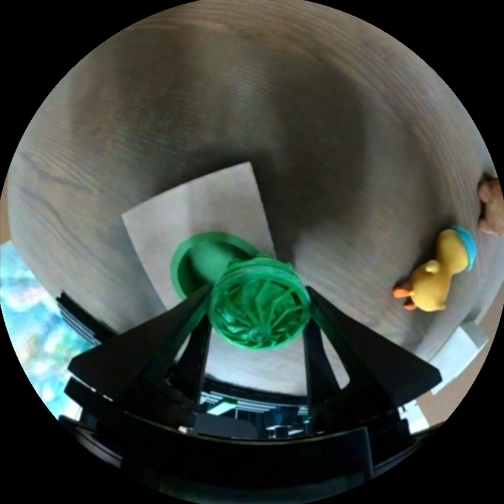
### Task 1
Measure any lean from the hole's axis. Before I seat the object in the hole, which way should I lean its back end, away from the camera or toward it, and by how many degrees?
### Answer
Away from the camera, by 3 degrees.
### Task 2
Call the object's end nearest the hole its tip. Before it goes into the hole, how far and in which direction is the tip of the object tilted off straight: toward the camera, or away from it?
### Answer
3° away from the camera
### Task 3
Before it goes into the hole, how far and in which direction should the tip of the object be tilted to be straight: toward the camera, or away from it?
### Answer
3° toward the camera
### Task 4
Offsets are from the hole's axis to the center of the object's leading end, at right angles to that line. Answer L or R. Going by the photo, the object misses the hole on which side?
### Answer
R
